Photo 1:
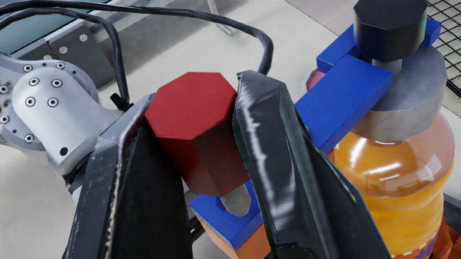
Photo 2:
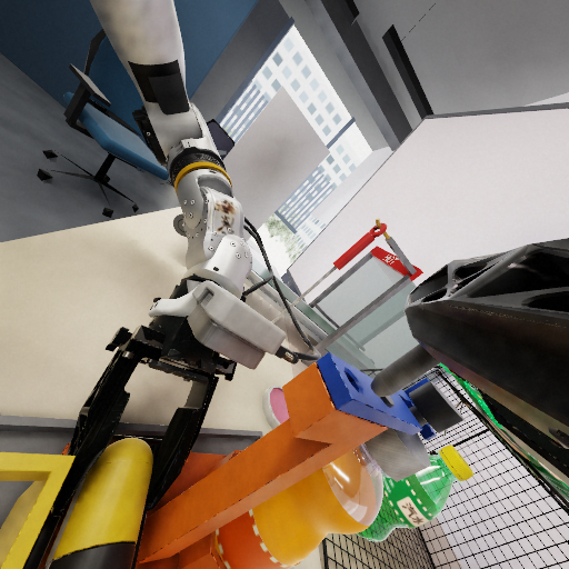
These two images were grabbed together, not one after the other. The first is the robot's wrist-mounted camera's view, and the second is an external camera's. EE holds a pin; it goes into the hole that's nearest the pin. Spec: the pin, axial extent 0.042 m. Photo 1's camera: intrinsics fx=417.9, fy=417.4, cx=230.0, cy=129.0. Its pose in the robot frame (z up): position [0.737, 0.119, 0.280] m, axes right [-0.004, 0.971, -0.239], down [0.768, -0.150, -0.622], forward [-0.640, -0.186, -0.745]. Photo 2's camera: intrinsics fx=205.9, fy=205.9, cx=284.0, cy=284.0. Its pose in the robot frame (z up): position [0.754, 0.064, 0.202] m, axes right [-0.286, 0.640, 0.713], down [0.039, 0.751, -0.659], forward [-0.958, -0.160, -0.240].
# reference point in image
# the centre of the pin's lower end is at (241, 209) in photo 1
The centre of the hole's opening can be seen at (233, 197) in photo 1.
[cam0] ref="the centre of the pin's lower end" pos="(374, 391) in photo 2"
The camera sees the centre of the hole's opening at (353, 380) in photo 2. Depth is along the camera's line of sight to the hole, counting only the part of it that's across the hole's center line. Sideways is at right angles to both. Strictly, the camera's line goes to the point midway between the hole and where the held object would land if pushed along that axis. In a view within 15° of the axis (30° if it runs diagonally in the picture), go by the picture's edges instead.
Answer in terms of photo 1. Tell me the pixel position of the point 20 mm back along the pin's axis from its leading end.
(220, 167)
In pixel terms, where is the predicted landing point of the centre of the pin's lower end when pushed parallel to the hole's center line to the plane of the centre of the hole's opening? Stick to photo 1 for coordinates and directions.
(245, 219)
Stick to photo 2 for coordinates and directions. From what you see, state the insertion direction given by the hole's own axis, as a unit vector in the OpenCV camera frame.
[-0.71, 0.66, 0.24]
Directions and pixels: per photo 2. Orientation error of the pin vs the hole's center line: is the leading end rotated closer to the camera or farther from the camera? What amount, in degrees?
0°
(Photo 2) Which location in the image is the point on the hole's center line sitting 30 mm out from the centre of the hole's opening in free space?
(425, 330)
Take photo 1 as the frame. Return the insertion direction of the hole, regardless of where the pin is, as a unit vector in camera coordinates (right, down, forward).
[0.24, 0.62, 0.75]
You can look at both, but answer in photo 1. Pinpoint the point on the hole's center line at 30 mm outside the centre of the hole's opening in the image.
(203, 132)
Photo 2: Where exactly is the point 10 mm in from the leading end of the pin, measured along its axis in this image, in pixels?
(400, 373)
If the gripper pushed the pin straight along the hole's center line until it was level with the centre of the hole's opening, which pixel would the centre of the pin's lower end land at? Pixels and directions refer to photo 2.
(361, 399)
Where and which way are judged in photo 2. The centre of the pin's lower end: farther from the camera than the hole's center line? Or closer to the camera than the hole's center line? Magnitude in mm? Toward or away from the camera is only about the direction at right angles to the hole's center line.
5.3 mm closer
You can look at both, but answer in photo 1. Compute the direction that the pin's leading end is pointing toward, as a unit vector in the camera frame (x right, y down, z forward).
[0.26, 0.63, 0.73]
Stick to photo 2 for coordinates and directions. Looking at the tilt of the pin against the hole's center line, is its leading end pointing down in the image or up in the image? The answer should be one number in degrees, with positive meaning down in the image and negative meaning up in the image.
1
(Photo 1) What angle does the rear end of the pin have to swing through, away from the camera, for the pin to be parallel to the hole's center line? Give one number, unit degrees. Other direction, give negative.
-1
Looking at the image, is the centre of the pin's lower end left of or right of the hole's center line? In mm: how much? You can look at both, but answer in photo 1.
0.6 mm right
